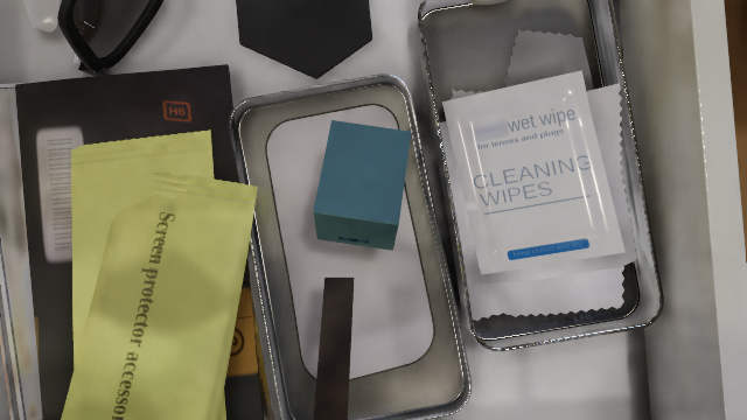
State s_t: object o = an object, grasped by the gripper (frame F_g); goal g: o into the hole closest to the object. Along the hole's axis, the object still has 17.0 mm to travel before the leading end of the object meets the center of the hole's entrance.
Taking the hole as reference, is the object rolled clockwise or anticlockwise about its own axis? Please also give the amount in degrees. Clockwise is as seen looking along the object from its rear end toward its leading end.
3° clockwise
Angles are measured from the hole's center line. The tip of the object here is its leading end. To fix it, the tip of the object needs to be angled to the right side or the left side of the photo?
It needs to be angled to the right side.
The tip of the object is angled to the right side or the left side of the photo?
It is angled to the left side.
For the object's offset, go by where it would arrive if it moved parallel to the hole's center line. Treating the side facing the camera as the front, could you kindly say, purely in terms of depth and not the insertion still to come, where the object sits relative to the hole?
In front of it
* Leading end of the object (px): (339, 277)
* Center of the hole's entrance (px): (354, 240)
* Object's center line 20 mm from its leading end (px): (336, 333)
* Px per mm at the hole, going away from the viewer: 0.9
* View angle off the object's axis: 73°
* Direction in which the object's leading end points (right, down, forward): [0.03, -0.91, 0.40]
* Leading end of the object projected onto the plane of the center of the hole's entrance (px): (347, 233)
